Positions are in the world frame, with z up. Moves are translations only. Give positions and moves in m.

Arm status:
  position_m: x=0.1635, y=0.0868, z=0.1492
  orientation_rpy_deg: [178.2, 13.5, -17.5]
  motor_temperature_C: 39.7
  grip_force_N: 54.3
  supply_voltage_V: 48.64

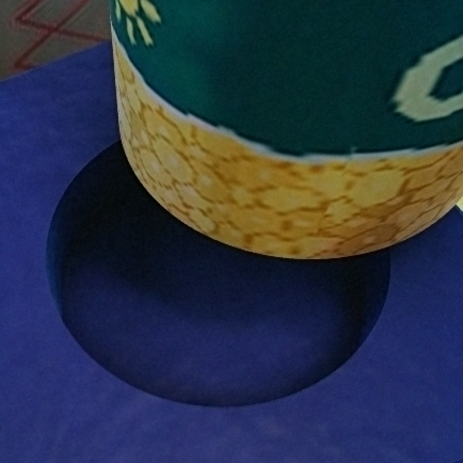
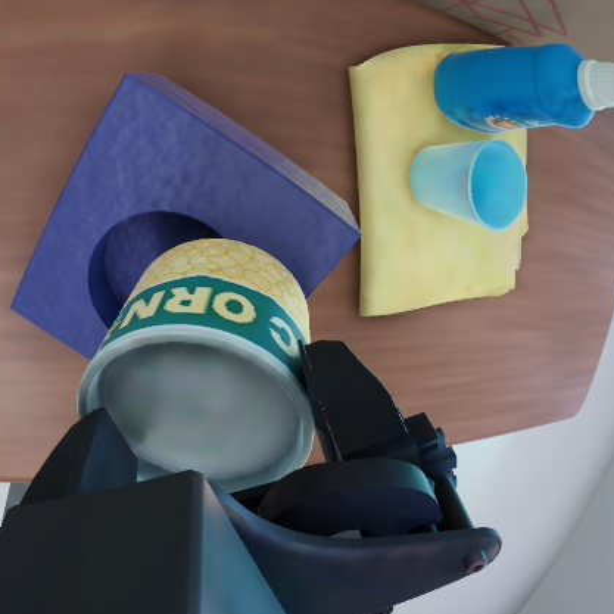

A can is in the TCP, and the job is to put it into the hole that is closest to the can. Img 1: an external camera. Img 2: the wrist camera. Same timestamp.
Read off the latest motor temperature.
39.7 C
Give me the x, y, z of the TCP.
x=0.1635, y=0.0868, z=0.1492
